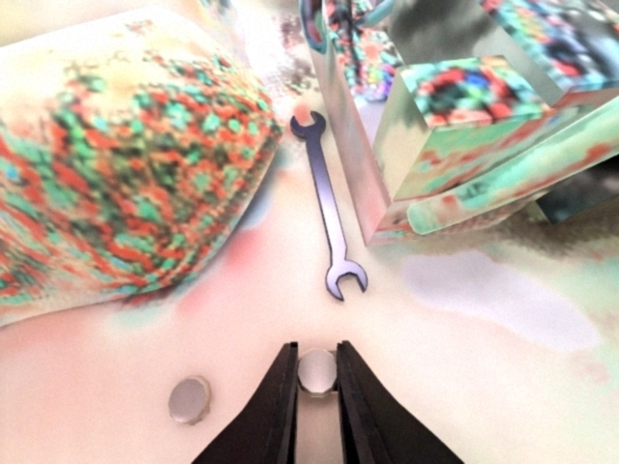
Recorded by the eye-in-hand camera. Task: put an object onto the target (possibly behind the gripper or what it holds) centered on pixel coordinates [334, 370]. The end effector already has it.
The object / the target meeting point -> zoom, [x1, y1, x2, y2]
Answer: [270, 310, 390, 430]
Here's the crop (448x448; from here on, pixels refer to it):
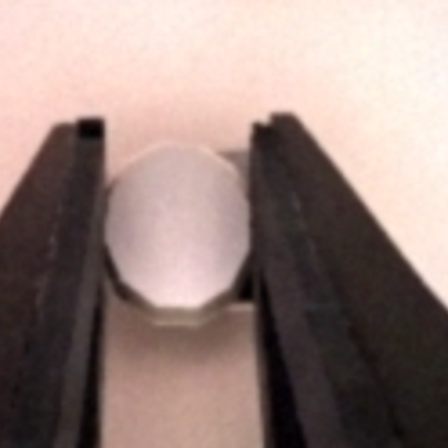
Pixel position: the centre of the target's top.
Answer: (239, 223)
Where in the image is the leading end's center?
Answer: (177, 236)
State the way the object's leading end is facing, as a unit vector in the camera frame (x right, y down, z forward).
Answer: [0.01, 0.73, 0.68]
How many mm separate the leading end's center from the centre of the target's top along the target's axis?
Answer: Can't tell exactly from nearly end-on: probably 0 to 9 mm. A side view would settle it.
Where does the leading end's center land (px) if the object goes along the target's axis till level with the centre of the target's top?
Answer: (176, 230)
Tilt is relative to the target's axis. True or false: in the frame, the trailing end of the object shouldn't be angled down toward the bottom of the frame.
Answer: False
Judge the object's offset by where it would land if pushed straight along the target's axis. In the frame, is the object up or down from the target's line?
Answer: It's down from the line in the frame.
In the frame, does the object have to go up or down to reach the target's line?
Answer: It has to go up in the frame.
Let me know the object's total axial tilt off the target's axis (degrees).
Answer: 22°
